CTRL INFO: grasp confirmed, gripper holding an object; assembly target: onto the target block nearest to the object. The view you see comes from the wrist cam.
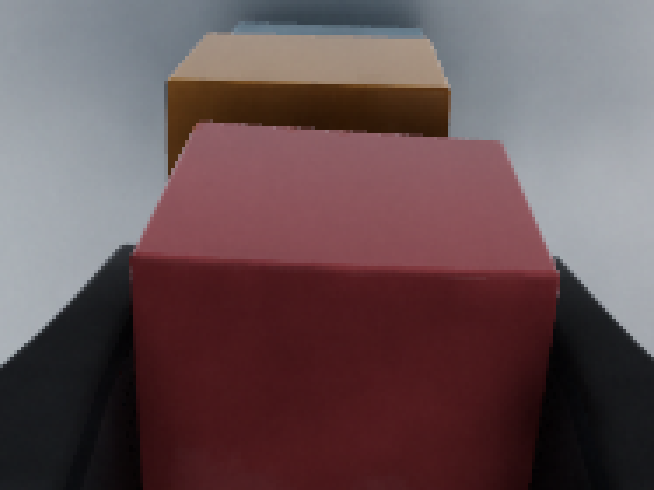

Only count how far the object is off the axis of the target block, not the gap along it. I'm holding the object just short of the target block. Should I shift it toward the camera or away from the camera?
I should shift it toward the camera.
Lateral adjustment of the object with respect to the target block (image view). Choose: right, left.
Left
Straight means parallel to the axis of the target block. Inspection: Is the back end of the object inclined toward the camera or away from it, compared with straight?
The back end is inclined 3° away from the camera.
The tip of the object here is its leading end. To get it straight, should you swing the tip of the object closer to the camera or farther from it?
farther
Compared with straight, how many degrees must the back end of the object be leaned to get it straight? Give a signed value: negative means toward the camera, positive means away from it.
-3°
